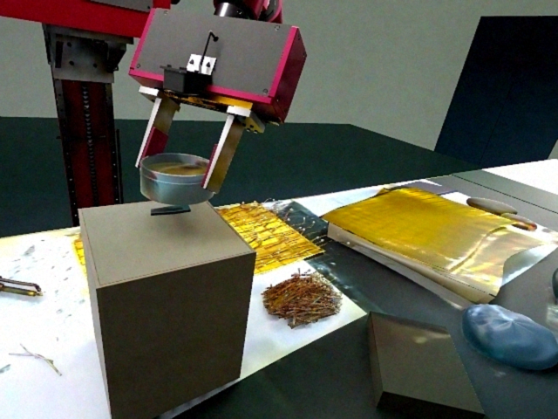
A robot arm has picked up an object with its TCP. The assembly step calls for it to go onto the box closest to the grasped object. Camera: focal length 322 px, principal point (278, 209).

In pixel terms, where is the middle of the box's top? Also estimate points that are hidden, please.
(163, 229)
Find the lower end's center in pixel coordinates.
(178, 191)
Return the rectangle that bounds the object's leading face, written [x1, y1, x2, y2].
[140, 179, 214, 206]
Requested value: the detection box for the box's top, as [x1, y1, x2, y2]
[77, 195, 257, 289]
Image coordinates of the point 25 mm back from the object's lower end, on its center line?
(179, 167)
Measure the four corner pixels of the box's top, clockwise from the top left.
(77, 208), (203, 195), (257, 251), (95, 289)
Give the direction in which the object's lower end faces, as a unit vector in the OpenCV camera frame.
[-0.15, 0.90, 0.40]
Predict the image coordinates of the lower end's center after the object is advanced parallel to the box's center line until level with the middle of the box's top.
(178, 220)
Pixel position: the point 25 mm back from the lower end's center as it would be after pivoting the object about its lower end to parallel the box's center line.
(178, 167)
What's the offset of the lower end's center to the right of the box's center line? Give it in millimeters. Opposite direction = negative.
+13.8
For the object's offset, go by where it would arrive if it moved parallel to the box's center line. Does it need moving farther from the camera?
No.
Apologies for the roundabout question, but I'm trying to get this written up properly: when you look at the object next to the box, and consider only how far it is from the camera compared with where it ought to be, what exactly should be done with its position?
Move it closer to the camera
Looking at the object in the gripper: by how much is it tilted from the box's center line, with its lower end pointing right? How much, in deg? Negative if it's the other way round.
-1
